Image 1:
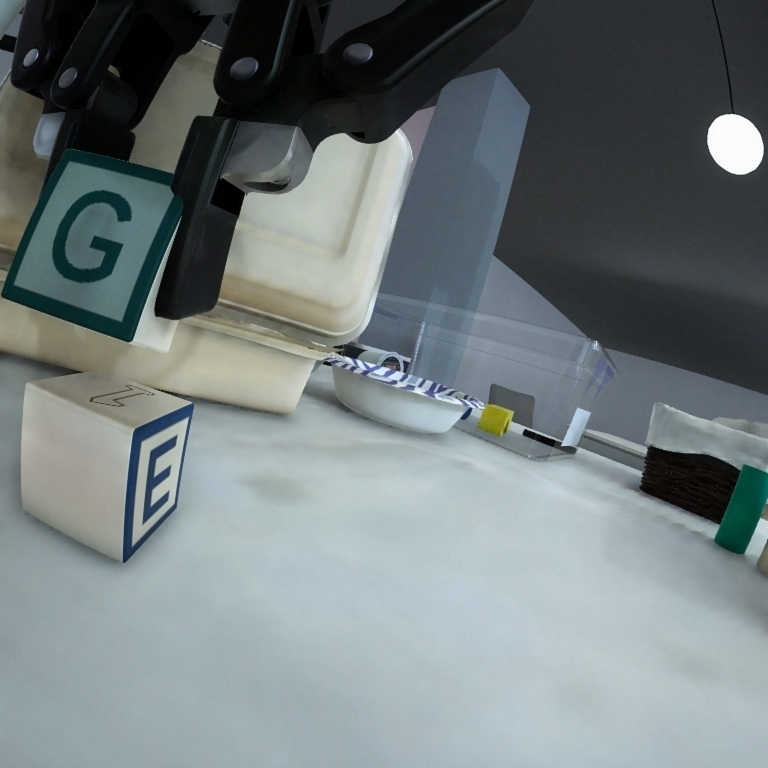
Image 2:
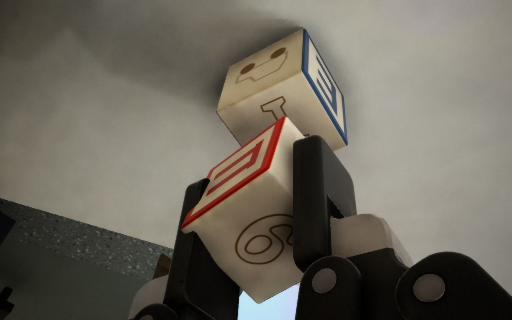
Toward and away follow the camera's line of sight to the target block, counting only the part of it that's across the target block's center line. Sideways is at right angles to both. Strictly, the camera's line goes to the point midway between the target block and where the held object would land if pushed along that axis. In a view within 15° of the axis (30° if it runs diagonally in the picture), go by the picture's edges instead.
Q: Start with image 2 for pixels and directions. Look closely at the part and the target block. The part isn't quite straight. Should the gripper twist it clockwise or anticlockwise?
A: clockwise
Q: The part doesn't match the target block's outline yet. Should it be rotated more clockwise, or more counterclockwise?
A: It should be rotated more clockwise.
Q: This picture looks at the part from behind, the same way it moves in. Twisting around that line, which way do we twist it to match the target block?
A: Clockwise.
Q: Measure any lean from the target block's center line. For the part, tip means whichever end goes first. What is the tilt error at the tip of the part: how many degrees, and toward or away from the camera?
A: 8° away from the camera
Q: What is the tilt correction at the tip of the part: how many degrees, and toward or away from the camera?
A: 8° toward the camera
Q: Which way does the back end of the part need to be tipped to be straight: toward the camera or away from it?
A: The back end needs to be tipped away from the camera.
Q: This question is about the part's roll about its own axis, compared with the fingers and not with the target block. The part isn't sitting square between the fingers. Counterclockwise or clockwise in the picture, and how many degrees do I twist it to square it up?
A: Clockwise, 13°
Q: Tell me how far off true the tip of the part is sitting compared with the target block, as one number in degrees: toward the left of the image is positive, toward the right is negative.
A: -5°
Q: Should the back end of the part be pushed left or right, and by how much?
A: Right, 5°
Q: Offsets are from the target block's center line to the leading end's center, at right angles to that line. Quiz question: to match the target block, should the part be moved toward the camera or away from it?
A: Toward it
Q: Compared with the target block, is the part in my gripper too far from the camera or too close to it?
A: It's too far from the camera.
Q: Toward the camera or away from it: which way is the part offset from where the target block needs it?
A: Away
